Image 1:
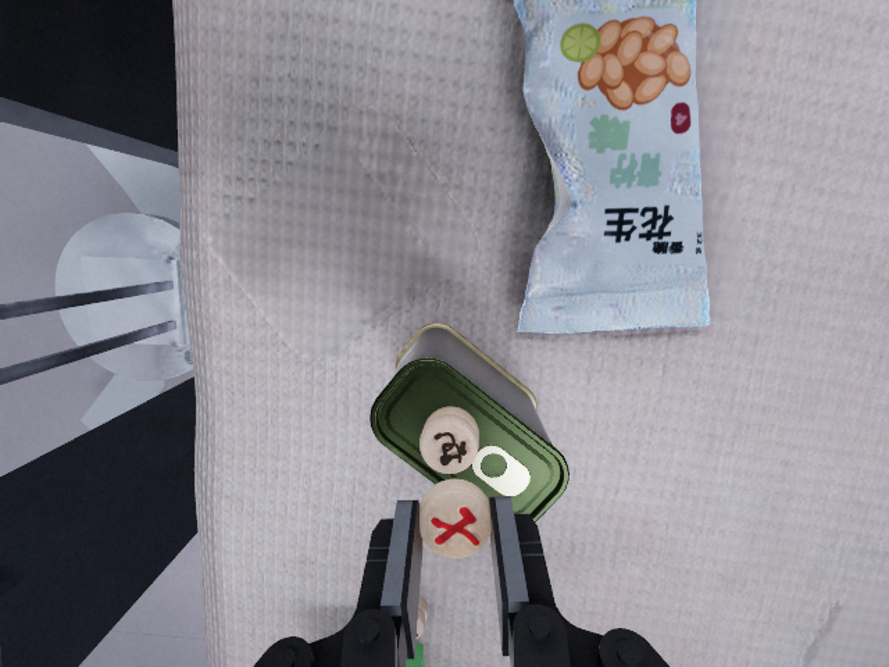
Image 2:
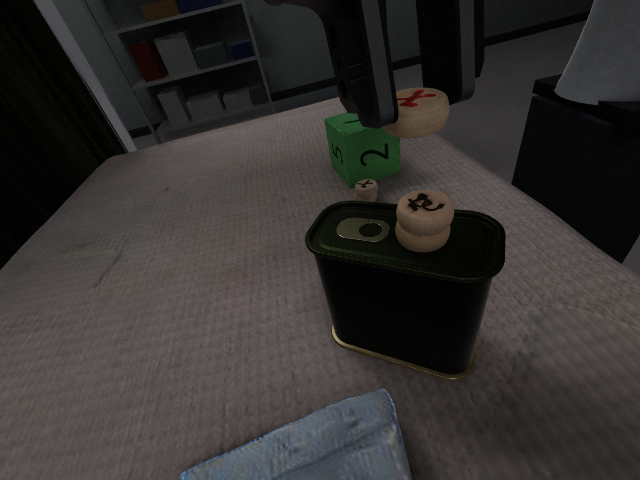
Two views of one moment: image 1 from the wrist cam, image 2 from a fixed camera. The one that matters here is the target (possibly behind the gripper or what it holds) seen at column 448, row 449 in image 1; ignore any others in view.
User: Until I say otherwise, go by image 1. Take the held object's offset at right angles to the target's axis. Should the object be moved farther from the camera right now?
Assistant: No
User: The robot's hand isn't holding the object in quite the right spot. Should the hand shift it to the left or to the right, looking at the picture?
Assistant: It should shift it to the left.
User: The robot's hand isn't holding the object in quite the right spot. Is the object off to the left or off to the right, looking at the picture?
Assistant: It's off to the right.
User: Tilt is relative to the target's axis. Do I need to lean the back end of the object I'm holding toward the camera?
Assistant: No.
